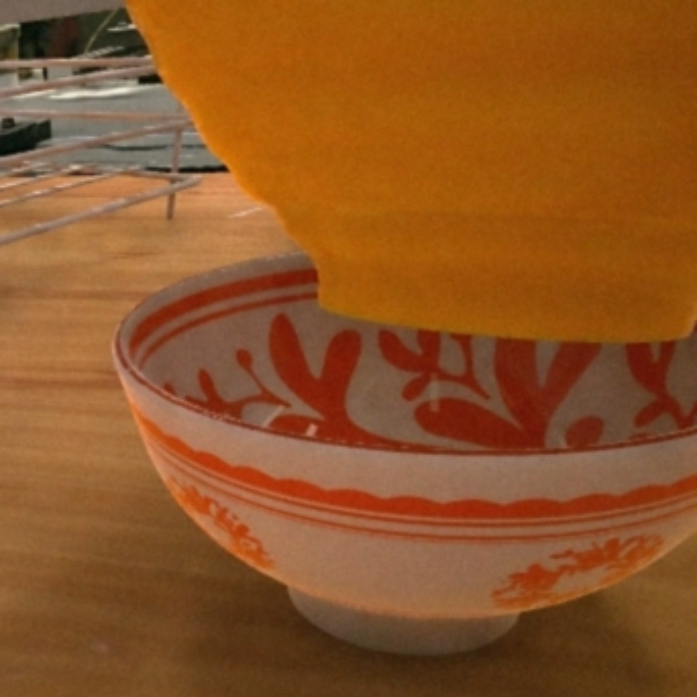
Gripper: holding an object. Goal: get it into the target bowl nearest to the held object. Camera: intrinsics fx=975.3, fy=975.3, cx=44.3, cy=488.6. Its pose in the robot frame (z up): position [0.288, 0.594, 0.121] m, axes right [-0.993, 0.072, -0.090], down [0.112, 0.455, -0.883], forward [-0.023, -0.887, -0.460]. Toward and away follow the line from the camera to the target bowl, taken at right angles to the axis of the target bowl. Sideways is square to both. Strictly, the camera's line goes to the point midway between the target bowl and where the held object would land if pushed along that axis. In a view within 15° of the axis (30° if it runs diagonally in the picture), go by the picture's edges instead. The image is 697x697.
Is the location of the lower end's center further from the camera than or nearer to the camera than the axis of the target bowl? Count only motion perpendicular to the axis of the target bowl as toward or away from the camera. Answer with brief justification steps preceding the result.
Lower end at (492, 315), target bowl at (424, 321)
Gap along the axis ≈ 6.7 mm
Pushed straight in, it lands at (487, 354)
Its miss has a component of 30.1 px nearer to the camera
Scale that way ≈ 1.9 px/mm
Offset = 30.1 / 1.9 = 15.8 mm
Answer: nearer

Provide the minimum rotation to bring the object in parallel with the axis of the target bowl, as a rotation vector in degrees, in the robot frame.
[-10, 8, 0]

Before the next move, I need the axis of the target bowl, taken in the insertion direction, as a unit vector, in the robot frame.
[0.00, 0.00, -1.00]

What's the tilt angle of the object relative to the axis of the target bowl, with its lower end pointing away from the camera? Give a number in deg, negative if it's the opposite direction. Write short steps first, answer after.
If it were straight, the object would be seen about 72° from end-on
It's seen about 84° from end-on
Its tail end leans 84 - 72 = 12° further from the camera, so its lower end points nearer to the camera
Answer: -12

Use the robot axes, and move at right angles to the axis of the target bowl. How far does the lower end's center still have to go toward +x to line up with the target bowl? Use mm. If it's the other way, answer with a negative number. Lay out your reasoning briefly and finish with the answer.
Move to the right ≈ -10.8 mm, along [-0.90, 0.44, 0.00]
Move further from the camera ≈ 15.8 mm, along [-0.44, -0.90, 0.00]
x: -10.8 × -0.9 + 15.8 × -0.44 = 2.8 mm
Answer: 2.8
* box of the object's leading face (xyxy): [318, 295, 691, 343]
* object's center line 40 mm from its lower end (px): (538, 50)
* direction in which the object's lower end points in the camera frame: [-0.04, 0.95, 0.30]
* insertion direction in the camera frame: [0.09, 0.88, 0.46]
